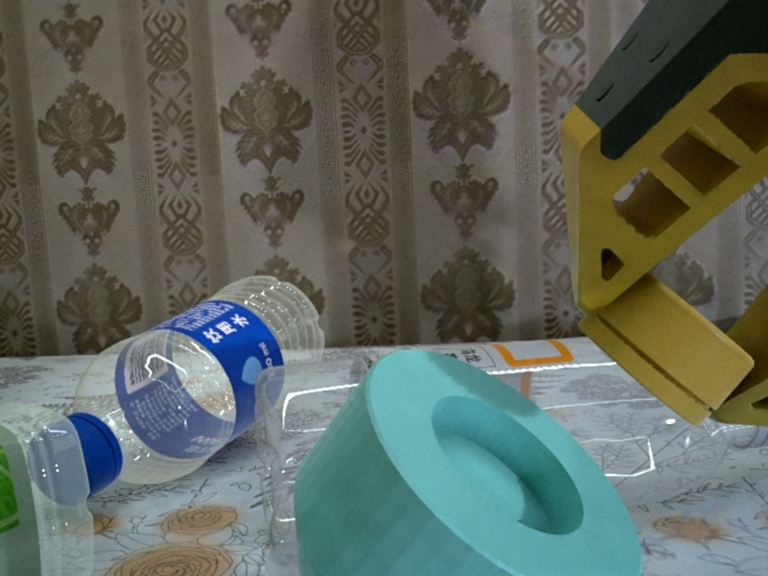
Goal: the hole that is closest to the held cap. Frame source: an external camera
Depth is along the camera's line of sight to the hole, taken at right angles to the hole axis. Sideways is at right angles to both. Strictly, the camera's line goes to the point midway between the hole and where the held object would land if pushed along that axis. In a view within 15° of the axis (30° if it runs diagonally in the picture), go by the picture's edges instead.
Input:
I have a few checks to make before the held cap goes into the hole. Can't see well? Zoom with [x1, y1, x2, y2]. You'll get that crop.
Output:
[310, 176, 710, 576]
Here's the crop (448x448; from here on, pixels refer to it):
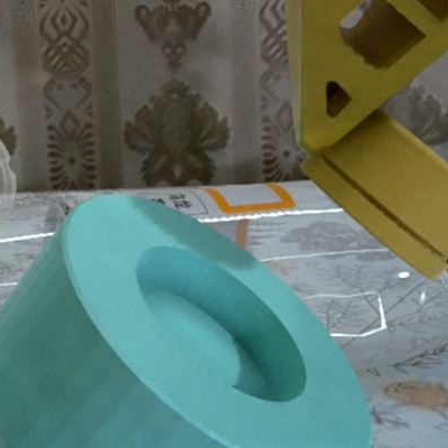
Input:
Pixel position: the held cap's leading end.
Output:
[365, 222]
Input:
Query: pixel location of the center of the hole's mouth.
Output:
[222, 319]
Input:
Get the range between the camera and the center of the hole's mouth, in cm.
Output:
19.1 cm
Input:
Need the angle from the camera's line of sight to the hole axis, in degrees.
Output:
64°
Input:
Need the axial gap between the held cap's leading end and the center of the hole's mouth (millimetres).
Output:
26 mm
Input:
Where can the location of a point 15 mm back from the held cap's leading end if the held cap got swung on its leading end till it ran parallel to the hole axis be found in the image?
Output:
[422, 157]
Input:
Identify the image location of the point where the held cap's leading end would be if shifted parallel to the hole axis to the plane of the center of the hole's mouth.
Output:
[274, 325]
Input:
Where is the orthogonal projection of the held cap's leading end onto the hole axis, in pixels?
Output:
[315, 210]
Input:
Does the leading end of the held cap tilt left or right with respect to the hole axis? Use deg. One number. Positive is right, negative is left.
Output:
-1
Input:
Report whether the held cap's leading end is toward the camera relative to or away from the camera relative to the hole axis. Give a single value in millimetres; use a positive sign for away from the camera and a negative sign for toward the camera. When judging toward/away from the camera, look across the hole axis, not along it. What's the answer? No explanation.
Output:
13
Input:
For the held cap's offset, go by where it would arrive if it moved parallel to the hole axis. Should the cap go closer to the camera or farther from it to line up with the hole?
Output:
Closer
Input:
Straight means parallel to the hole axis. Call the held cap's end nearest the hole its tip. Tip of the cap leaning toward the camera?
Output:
Yes
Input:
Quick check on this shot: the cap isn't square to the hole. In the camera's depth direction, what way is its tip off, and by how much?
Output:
Toward the camera, 14°
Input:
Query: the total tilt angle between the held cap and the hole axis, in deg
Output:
14°
